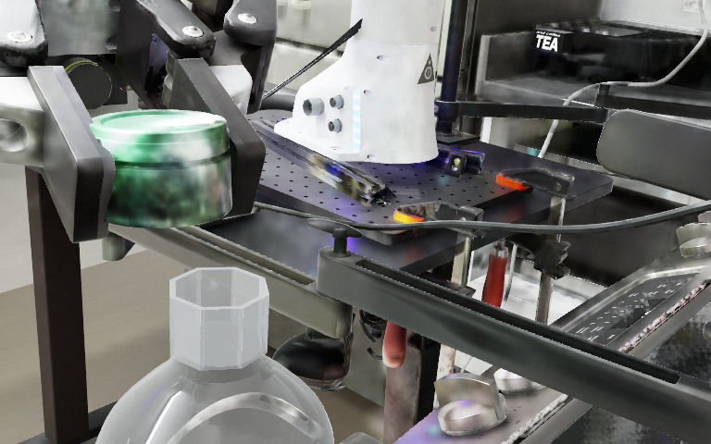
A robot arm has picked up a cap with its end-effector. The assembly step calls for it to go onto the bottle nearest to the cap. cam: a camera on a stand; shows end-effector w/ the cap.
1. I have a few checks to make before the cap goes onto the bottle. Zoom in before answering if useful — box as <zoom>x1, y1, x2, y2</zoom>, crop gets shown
<zoom>0, 20, 420, 440</zoom>
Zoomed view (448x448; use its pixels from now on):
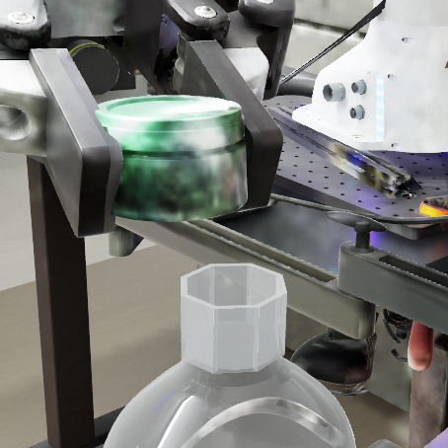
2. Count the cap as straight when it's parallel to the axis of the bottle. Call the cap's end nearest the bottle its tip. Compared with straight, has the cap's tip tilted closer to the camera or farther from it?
Closer to the camera.
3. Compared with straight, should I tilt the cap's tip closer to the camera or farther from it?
Farther from the camera.
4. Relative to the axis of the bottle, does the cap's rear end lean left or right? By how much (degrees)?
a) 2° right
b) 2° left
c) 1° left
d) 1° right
b
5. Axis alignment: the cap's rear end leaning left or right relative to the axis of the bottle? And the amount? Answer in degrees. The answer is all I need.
2° left
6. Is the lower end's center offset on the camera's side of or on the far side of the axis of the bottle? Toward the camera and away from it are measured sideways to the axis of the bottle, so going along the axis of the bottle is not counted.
Camera's side
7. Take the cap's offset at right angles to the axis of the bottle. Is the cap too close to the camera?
Yes.
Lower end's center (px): [173, 200]
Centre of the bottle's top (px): [233, 284]
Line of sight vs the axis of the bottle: 64°
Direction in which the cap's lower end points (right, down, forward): [-0.03, 0.96, 0.29]
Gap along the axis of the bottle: 2.3 cm
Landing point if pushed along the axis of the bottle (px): [175, 297]
